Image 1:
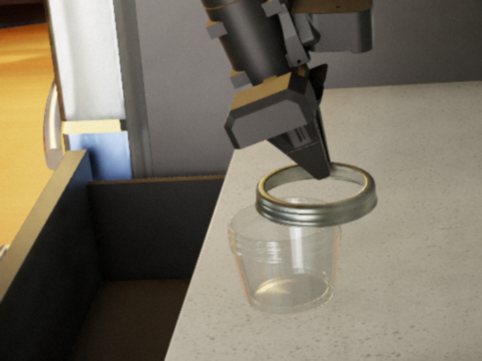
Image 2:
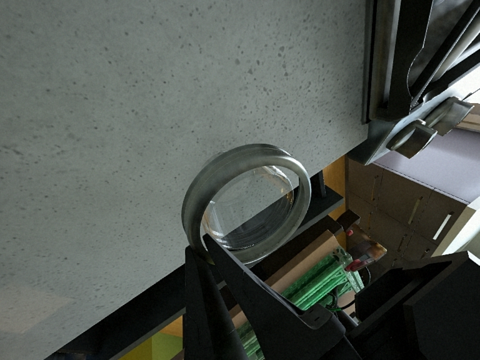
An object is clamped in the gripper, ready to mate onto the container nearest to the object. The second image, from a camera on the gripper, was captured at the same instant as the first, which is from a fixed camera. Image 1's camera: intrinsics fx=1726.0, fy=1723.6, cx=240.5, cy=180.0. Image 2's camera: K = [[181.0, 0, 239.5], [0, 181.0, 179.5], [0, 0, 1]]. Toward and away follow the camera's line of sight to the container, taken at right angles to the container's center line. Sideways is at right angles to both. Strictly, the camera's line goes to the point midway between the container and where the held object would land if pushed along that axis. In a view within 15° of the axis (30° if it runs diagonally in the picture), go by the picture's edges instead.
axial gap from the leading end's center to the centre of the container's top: 0.0108 m
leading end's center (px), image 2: (247, 205)
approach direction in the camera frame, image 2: [-0.40, -0.49, 0.77]
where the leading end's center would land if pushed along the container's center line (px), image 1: (317, 216)
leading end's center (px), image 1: (316, 202)
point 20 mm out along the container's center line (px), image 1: (280, 193)
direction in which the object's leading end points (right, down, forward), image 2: [-0.40, -0.46, 0.79]
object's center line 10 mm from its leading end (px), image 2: (254, 213)
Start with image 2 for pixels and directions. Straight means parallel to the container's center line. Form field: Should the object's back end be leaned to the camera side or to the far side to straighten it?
The back end should be leaned 2° to the far side.
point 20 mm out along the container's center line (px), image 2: (266, 231)
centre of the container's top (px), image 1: (283, 218)
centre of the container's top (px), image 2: (253, 214)
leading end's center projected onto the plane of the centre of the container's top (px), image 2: (241, 196)
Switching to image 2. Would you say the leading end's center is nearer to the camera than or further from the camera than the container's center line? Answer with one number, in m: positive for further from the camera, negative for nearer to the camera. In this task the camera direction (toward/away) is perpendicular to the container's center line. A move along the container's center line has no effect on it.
-0.0255
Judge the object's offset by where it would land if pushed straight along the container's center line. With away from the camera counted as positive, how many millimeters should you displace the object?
25.5 mm
